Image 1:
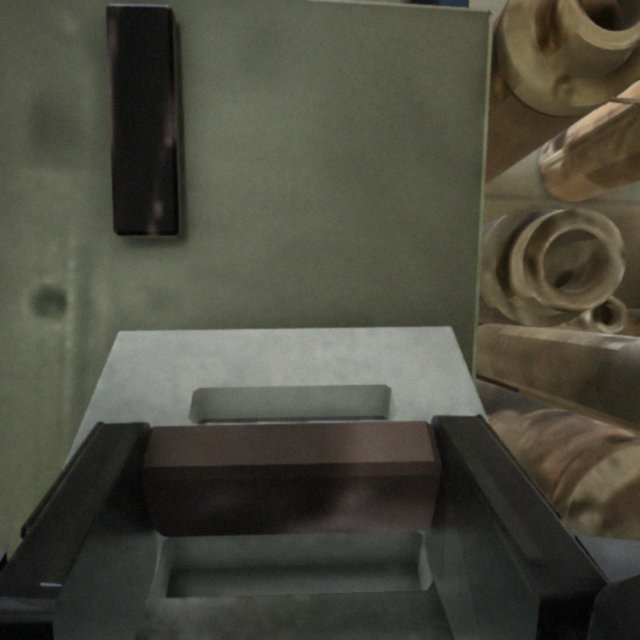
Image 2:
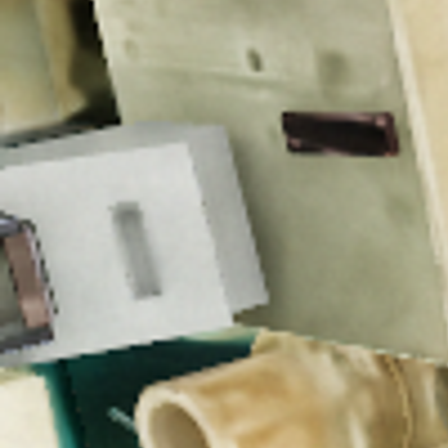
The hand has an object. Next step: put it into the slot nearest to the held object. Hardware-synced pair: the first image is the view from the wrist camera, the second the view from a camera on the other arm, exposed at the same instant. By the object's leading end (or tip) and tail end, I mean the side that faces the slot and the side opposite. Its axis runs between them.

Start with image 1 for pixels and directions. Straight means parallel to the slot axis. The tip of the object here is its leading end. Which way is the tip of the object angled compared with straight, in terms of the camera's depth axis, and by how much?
Away from the camera, 5°

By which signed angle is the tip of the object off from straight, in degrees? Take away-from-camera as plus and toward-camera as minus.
+5°
